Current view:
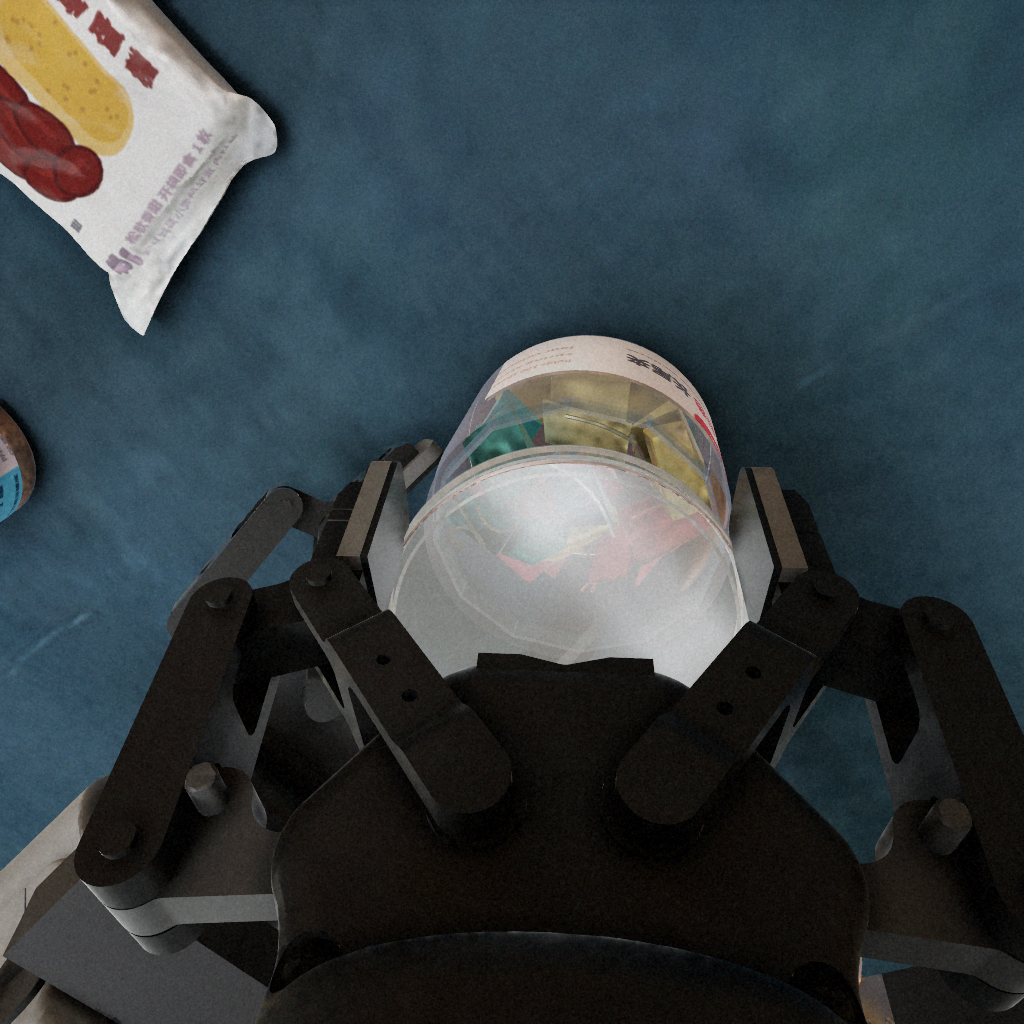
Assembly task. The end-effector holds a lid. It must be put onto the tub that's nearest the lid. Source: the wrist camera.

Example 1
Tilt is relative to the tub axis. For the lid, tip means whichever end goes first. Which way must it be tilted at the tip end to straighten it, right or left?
right

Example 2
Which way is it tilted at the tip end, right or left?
left

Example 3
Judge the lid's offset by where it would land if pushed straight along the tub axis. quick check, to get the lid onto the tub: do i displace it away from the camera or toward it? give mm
toward the camera, 3.9 mm

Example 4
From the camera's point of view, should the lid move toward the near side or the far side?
Toward the near side.

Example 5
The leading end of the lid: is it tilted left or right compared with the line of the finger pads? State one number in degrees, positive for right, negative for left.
-2

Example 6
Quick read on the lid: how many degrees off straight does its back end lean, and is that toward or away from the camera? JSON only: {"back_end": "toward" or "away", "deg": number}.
{"back_end": "toward", "deg": 10}

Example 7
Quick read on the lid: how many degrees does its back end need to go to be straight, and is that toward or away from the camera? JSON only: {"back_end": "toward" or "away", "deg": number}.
{"back_end": "away", "deg": 10}

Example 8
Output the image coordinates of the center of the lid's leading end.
(563, 614)

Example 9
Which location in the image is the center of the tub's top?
(574, 541)

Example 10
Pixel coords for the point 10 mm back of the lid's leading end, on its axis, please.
(563, 633)

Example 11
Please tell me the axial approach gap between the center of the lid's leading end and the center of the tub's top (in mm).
31.2 mm

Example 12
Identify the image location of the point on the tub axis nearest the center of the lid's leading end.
(565, 603)

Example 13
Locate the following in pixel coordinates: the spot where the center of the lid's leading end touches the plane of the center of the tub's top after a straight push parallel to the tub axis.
(572, 551)
